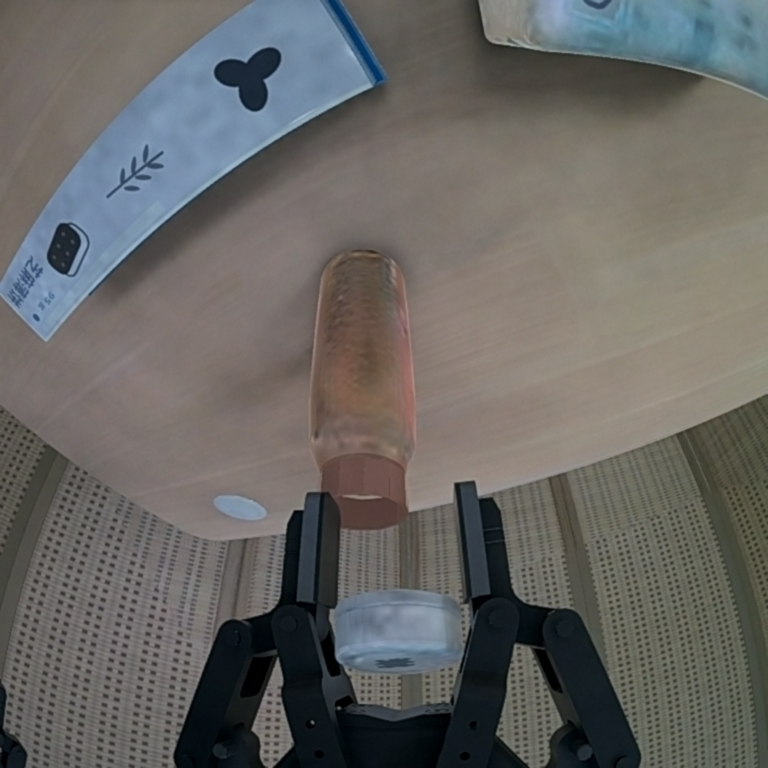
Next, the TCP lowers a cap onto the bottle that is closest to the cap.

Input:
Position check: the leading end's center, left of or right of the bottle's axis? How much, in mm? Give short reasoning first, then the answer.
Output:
Leading end at [397, 613], bottle at [362, 514]
Gap along the axis ≈ 38.1 mm
Pushed straight on, it lands at [396, 511]
Its miss has a component of 34.4 px right
Scale that way ≈ 2.72 px/mm
Offset = 34.4 / 2.72 = 12.6 mm
Final answer: Right, 12.6 mm
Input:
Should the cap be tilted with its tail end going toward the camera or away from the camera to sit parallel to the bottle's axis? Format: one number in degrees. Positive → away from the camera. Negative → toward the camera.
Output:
11
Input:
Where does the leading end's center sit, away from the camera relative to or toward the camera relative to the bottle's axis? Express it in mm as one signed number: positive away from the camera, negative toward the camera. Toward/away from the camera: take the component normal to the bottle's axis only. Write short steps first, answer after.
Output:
Leading end at [397, 613], bottle at [362, 514]
Gap along the axis ≈ 38.1 mm
Pushed straight on, it lands at [396, 511]
Its miss has a component of 2.9 px toward the camera
Scale that way ≈ 1.11 px/mm
Offset = 2.9 / 1.11 = 2.6 mm
Final answer: -2.6
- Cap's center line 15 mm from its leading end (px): [398, 656]
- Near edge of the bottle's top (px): [360, 492]
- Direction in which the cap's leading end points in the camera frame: [0.01, -0.58, 0.81]
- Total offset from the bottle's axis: 12.9 mm
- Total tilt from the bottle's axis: 11 deg
